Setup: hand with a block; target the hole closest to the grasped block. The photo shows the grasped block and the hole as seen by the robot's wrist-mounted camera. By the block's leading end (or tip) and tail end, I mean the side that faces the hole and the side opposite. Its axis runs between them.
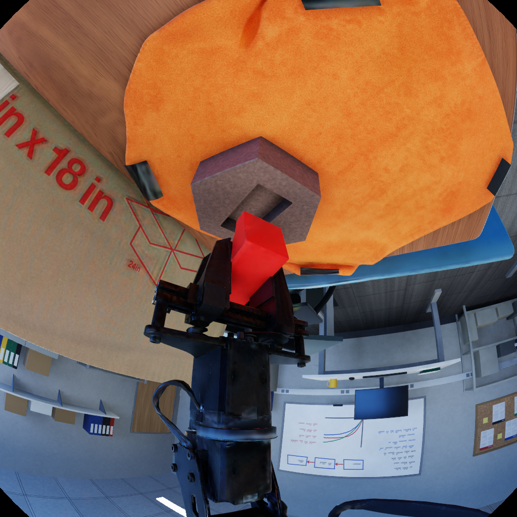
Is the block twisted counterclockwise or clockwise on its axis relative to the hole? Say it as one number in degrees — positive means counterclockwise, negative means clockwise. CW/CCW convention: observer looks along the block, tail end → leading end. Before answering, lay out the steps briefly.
Across its leading end, its midline runs from [222, 241] to [258, 256]
Matched to the hole, that would run from [222, 241] to [257, 256]
So it's rolled about 1° counterclockwise
Answer: 1
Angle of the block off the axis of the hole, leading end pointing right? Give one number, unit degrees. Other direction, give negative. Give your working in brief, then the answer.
Leading end at [240, 249]
20 mm back along its center line: [241, 270]
If it were straight, that would be at [236, 274]
The difference has a component of 4.5 px right
At about 1.54 px/mm, that's 4.5 / 1.54 = 2.9 mm
Its tail end leans asin(2.9 / 20) = 8° that way, so its leading end points left
Answer: -8
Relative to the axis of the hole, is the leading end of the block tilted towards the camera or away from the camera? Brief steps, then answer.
Leading end at [240, 249]
20 mm back along its center line: [241, 270]
If it were straight, that would be at [236, 274]
The difference has a component of 3.8 px towards the camera
At about 0.7 px/mm, that's 3.8 / 0.7 = 5.4 mm
Its tail end leans asin(5.4 / 20) = 16° that way, so its leading end points away from the camera
Answer: Away
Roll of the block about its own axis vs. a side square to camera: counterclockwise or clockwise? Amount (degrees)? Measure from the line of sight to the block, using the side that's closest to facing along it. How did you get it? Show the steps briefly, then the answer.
Across its leading end, its midline runs from [222, 241] to [258, 256]
Square to the camera, that would run from [220, 250] to [261, 248]
So it's rolled about 32° clockwise
Answer: 32 degrees clockwise
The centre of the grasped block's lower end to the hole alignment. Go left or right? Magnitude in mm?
5.6 mm right
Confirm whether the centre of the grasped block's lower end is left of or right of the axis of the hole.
Left
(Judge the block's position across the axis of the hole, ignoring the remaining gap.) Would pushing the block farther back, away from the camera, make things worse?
Yes
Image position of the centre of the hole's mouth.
[253, 215]
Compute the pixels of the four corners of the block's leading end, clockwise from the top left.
[243, 209], [281, 228], [238, 279], [205, 268]
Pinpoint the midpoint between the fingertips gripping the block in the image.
[242, 256]
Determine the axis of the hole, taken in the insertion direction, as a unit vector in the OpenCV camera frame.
[0.09, -0.85, 0.51]
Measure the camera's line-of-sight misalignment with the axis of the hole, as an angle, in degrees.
49
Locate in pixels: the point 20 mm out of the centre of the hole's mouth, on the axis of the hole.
[250, 235]
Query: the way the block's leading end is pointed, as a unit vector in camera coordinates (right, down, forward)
[-0.09, -0.70, 0.71]
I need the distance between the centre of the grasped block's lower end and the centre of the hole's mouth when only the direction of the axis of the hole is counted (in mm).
31.1
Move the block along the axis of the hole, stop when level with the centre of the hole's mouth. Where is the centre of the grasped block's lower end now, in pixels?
[246, 215]
